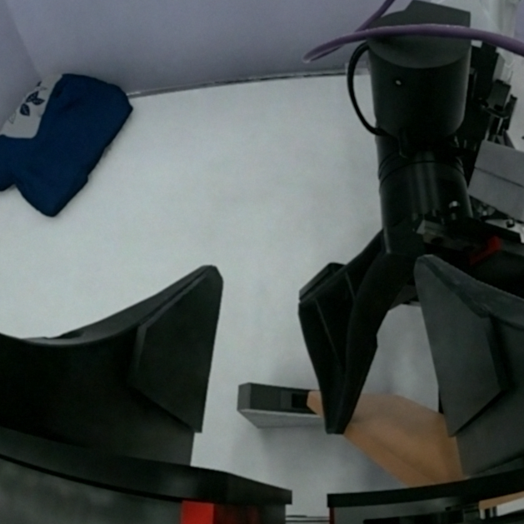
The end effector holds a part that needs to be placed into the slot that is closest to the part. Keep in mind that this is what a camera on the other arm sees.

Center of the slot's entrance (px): (336, 403)
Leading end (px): (353, 398)
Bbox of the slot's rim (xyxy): [291, 393, 376, 411]
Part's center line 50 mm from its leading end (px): (388, 419)
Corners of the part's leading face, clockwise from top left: (311, 390), (392, 393), (390, 404), (309, 402)
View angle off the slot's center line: 34°
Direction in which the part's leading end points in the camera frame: [-0.35, 0.13, 0.93]
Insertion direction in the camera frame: [-0.50, 0.46, 0.73]
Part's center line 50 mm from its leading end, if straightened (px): (399, 389)
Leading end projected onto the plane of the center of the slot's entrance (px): (334, 401)
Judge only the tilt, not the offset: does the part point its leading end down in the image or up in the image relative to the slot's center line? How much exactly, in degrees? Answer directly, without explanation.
Up, 21°
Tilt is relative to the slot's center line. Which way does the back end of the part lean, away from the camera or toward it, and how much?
Toward the camera, 12 degrees.
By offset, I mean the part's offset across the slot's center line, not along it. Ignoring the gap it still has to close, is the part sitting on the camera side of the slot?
Yes
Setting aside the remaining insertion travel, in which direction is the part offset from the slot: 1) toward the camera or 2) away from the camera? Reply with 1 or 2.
1
